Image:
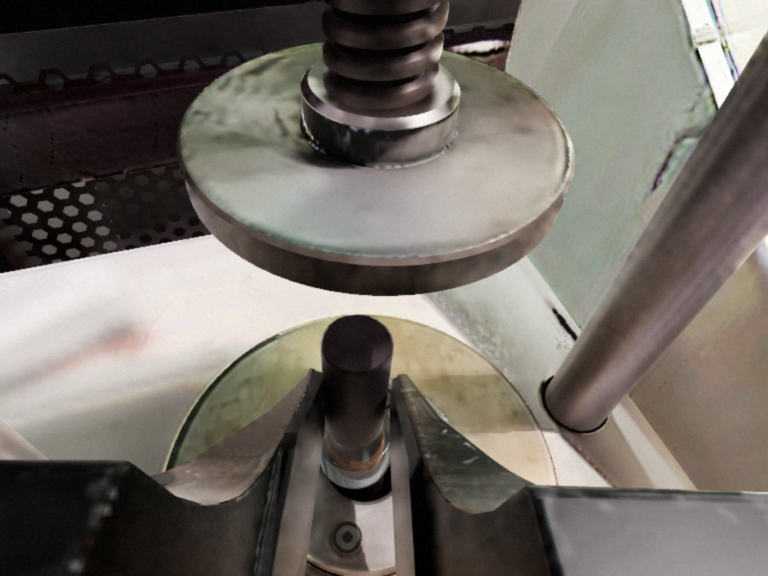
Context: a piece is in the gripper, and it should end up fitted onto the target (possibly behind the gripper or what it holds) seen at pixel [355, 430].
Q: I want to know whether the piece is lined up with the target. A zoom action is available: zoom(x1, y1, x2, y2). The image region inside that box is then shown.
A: zoom(240, 310, 480, 550)
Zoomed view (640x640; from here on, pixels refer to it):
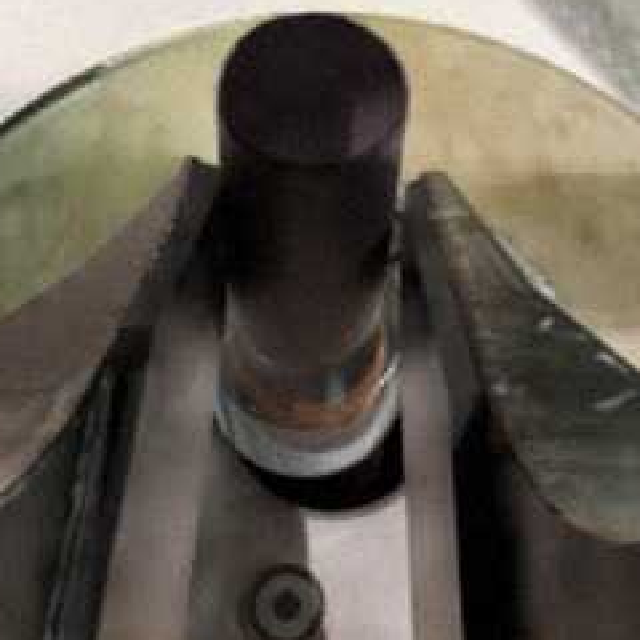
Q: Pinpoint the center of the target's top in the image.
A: [308, 322]
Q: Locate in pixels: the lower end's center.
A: [306, 296]
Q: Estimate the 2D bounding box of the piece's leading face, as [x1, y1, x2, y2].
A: [229, 226, 383, 371]
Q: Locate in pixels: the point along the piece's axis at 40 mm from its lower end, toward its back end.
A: [311, 114]
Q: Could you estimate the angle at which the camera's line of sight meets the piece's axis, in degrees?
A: 24 degrees
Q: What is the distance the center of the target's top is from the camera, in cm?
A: 16.1 cm
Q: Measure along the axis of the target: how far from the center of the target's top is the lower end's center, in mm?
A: 2.3 mm
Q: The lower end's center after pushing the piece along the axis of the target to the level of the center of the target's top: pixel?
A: [306, 304]
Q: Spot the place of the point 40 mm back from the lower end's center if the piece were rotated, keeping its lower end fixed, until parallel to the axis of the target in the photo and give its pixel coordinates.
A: [309, 106]
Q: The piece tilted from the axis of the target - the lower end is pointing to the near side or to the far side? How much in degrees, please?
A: Far side, 1 degree
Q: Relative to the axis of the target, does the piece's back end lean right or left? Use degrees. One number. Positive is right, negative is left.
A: 0
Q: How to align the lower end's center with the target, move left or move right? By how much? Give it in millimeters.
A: Right, 0.3 mm
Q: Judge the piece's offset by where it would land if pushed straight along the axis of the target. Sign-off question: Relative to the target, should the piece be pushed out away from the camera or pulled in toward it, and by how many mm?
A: In toward the camera, 2.2 mm
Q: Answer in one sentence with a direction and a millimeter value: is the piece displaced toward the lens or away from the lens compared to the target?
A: It is displaced 2.2 mm away from the lens.
